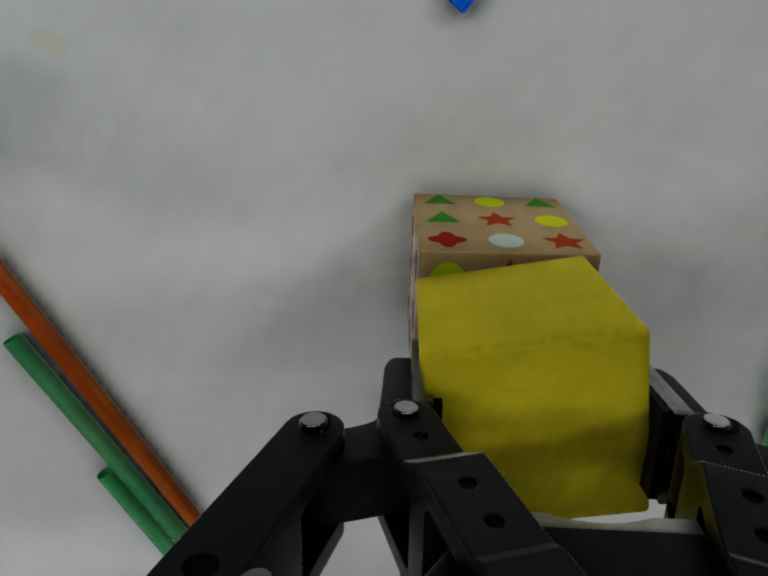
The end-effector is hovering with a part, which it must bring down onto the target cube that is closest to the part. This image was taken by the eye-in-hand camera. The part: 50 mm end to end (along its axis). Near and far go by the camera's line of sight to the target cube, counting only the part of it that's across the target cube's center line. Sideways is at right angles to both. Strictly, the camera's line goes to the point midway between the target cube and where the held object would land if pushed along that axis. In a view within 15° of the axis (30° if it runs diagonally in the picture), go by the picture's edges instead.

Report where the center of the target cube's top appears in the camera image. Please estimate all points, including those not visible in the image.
(501, 332)

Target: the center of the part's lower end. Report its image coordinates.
(505, 340)

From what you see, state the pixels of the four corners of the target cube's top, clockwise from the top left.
(419, 251), (604, 256), (573, 402), (411, 398)

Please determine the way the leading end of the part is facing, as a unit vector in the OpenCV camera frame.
[0.04, -0.37, 0.93]

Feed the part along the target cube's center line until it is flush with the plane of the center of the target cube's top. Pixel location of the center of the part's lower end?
(503, 334)

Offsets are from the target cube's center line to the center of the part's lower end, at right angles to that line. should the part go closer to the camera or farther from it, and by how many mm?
closer to the camera, 1.0 mm

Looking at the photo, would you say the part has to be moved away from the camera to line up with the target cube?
No

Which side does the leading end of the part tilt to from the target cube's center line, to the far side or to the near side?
Far side

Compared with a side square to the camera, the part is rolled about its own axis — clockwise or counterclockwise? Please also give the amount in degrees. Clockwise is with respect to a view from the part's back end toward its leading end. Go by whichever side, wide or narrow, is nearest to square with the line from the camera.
12.1° clockwise

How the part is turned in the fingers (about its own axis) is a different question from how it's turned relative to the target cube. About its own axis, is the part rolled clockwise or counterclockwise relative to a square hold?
Counterclockwise

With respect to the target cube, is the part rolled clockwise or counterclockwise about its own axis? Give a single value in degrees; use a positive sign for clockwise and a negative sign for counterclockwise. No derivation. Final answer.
-10.5

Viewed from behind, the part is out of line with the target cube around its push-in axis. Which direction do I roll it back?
Clockwise
